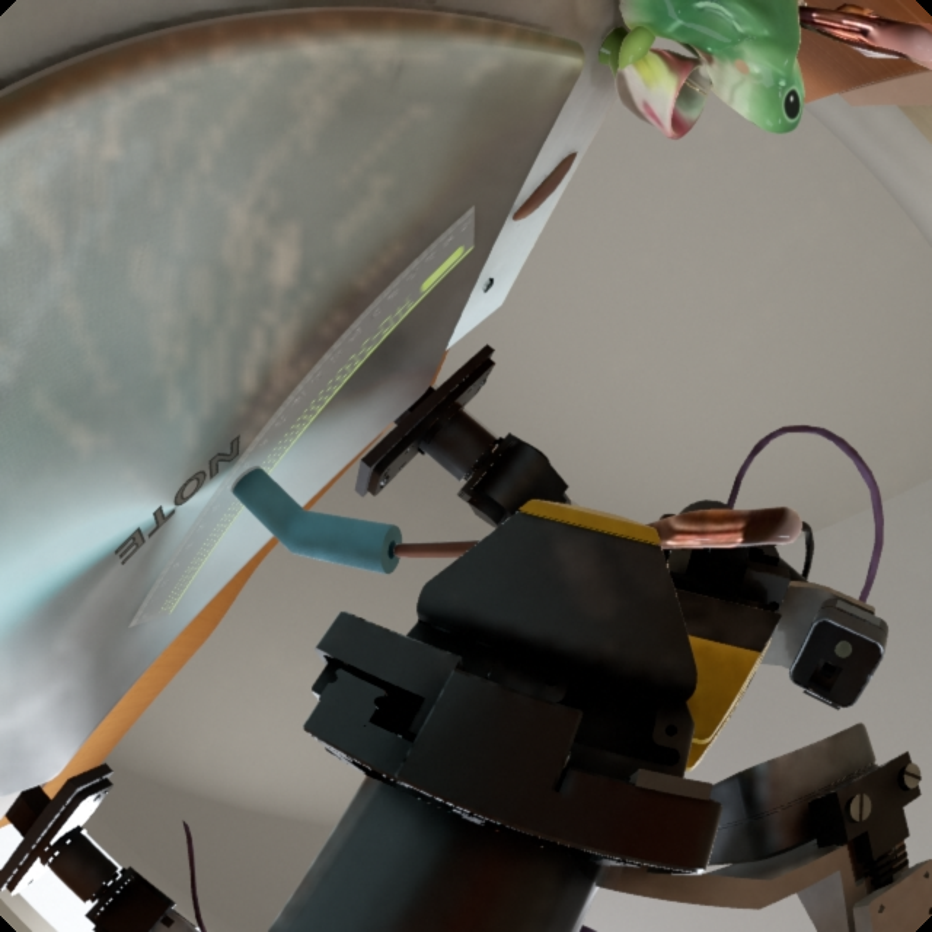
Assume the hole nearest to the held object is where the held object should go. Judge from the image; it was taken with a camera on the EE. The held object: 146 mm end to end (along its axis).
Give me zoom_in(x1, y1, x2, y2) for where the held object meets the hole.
zoom_in(350, 470, 500, 620)
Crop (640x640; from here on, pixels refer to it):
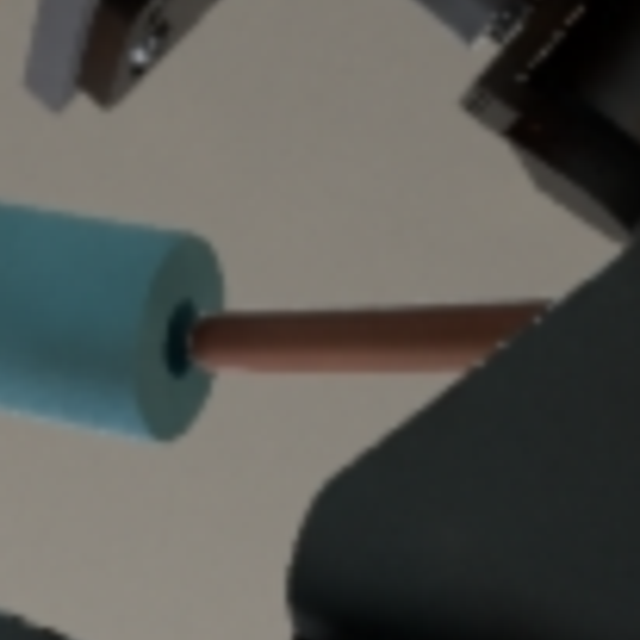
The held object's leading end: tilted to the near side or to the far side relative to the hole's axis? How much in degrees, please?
11° to the near side
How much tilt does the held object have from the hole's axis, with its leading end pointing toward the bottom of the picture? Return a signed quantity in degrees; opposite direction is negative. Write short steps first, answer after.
Leading end at (187, 341)
10 mm back along its center line: (316, 342)
If it were straight, that would be at (308, 362)
The difference has a component of 21.2 px toward the top of the picture
At about 13.29 px/mm, that's 21.2 / 13.29 = 1.6 mm
Its back end leans asin(1.6 / 10) = 9° that way, so its leading end points toward the bottom of the picture
Answer: 9
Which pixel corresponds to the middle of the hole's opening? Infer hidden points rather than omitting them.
(182, 339)
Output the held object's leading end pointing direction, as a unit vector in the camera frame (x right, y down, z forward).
[-1.00, 0.02, 0.05]
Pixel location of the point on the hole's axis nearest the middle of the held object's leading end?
(196, 341)
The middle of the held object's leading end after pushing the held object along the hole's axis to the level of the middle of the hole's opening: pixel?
(172, 338)
